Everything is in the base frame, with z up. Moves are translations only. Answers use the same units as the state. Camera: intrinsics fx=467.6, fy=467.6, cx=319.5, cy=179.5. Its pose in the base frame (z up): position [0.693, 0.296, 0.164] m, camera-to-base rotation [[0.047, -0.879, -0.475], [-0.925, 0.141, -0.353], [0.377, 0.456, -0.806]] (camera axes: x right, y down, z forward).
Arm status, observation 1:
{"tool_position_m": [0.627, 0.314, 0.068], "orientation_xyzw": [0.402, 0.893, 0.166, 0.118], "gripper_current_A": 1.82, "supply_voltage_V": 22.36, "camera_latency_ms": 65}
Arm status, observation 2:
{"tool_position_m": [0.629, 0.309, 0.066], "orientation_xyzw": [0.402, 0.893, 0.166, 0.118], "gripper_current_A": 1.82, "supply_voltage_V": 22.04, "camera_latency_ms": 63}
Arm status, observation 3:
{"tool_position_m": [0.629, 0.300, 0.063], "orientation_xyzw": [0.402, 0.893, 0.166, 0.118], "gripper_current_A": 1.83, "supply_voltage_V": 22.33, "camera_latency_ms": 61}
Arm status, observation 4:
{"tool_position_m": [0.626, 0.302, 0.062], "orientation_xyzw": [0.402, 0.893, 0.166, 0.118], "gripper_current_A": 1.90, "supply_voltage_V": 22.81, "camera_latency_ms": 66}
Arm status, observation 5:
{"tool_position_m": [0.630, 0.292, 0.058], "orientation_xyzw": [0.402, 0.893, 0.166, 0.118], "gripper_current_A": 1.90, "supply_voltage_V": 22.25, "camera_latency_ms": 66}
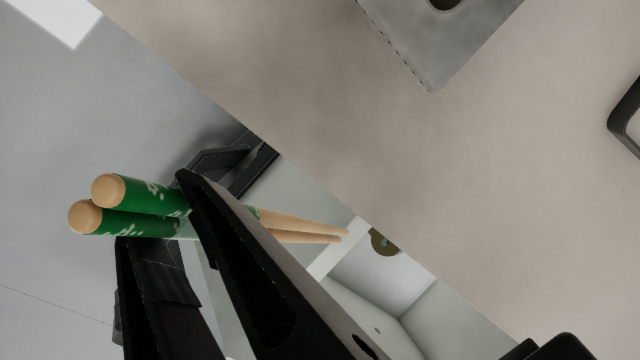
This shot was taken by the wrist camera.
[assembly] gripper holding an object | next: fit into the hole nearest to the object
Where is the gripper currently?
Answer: [0.630, 0.292, 0.058]
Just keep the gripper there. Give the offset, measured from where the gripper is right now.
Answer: [0.000, 0.000, 0.000]
